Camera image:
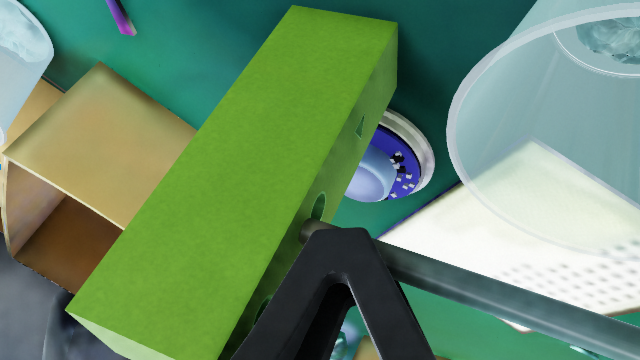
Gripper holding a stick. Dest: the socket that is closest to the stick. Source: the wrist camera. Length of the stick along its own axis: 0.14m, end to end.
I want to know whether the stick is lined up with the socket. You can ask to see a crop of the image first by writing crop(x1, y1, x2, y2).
crop(230, 160, 350, 280)
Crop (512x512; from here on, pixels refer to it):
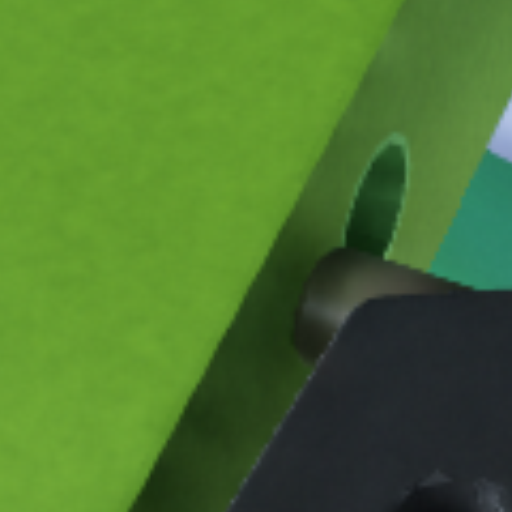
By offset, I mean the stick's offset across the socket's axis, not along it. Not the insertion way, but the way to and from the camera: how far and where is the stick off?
9.6 mm too close to the camera
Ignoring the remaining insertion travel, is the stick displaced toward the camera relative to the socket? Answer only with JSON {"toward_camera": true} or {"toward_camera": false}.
{"toward_camera": true}
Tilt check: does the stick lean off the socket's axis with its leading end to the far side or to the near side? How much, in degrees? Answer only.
6° to the far side
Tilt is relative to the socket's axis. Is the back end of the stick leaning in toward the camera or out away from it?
toward
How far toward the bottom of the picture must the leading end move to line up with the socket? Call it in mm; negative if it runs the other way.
-6.7
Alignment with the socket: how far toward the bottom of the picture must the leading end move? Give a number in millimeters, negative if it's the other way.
-6.7
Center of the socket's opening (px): [375, 216]
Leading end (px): [318, 302]
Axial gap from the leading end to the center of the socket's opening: 1.1 mm
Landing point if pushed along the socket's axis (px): [302, 297]
